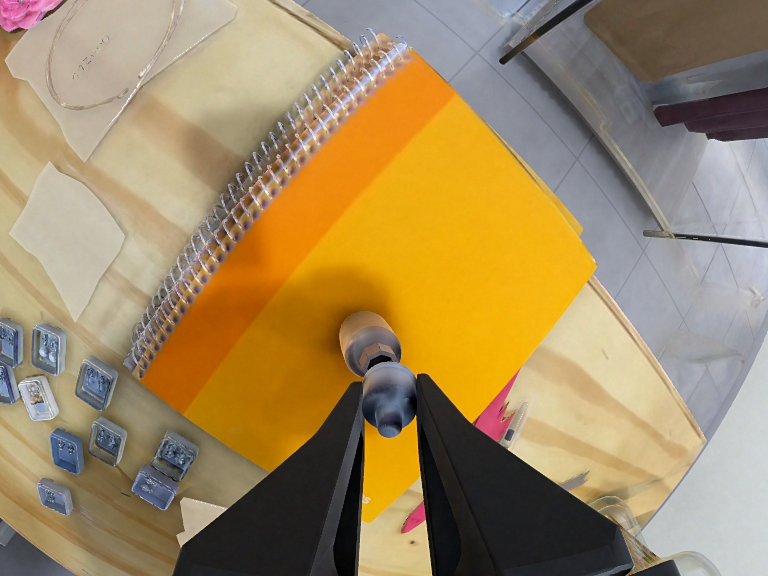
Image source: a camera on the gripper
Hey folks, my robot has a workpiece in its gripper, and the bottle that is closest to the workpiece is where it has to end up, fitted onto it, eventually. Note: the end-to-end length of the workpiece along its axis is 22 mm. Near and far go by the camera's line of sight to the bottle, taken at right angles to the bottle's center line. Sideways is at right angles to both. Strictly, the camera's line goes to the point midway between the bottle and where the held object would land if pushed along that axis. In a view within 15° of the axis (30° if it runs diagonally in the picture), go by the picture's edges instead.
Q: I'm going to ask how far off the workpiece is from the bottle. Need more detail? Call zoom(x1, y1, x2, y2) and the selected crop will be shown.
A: zoom(320, 310, 470, 460)
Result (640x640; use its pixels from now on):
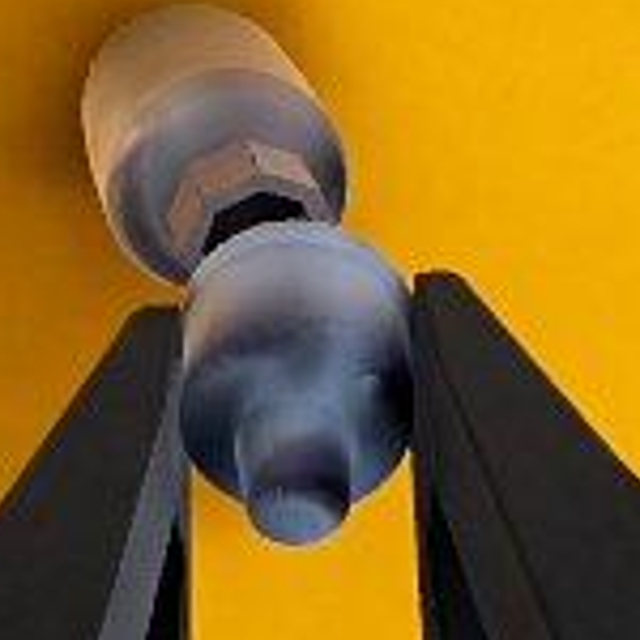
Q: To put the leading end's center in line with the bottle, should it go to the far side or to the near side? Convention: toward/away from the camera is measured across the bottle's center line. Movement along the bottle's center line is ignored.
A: near side
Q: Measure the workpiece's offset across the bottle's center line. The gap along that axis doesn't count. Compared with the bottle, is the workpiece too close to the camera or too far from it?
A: Too far
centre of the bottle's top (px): (263,249)
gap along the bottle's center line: 13 mm
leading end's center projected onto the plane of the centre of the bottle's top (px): (266,256)
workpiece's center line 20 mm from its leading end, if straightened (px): (368,458)
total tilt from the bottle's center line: 13.9 deg
